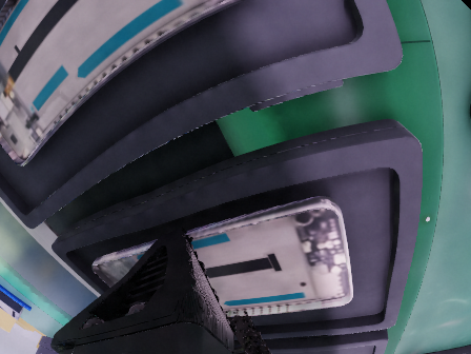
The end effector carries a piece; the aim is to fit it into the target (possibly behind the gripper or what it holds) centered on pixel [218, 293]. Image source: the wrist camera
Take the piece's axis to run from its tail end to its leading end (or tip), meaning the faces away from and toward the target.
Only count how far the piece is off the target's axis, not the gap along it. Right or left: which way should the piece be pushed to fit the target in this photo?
It should be pushed to the right.

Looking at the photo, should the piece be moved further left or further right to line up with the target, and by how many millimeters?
Further right, 9.3 mm

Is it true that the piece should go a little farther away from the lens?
Yes

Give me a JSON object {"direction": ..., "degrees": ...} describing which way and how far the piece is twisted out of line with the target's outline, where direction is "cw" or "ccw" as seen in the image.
{"direction": "ccw", "degrees": 2.0}
